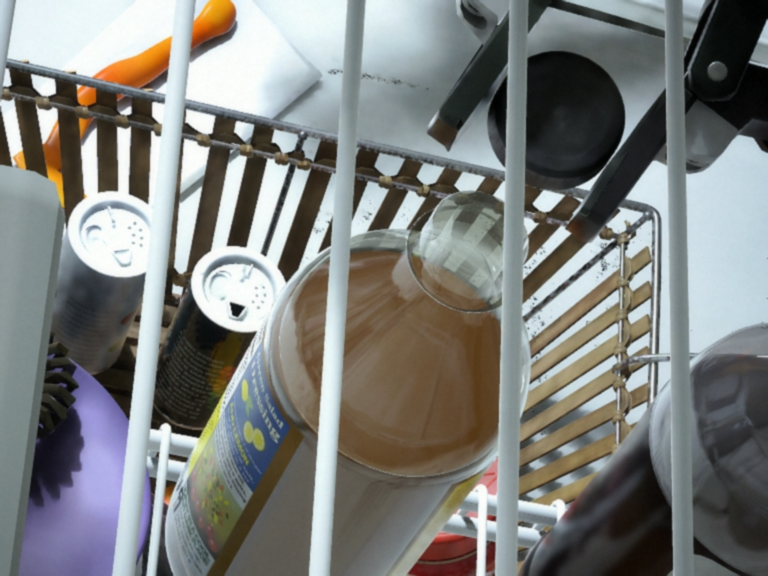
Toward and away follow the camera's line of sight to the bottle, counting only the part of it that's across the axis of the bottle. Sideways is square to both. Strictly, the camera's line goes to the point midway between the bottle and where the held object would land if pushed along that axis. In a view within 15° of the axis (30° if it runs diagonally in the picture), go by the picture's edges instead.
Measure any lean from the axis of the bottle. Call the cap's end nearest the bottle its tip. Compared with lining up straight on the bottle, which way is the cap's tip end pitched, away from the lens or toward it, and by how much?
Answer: Away from the lens, 21.7°
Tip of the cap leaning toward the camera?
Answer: No
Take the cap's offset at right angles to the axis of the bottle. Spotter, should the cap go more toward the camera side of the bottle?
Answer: Yes
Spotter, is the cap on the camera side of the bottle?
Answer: No
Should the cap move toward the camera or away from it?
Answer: toward
